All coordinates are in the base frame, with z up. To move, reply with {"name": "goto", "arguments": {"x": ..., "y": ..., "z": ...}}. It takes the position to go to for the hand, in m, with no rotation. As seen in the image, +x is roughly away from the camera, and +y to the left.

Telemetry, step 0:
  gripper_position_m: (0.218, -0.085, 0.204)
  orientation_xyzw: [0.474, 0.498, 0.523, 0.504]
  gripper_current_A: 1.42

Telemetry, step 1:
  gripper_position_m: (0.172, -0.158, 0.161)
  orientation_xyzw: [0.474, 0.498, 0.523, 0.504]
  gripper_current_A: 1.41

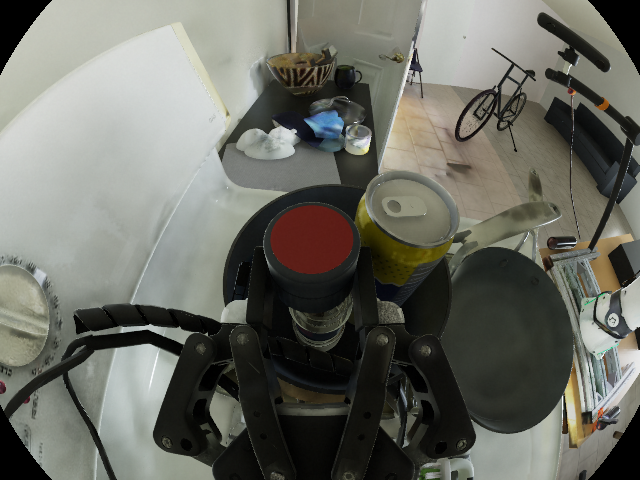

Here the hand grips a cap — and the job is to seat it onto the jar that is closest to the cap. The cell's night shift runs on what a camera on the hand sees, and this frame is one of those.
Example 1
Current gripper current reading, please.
1.41 A
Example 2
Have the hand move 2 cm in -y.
{"name": "goto", "arguments": {"x": 0.172, "y": -0.178, "z": 0.161}}
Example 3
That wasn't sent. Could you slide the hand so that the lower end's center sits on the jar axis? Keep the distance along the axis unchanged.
{"name": "goto", "arguments": {"x": 0.168, "y": -0.163, "z": 0.161}}
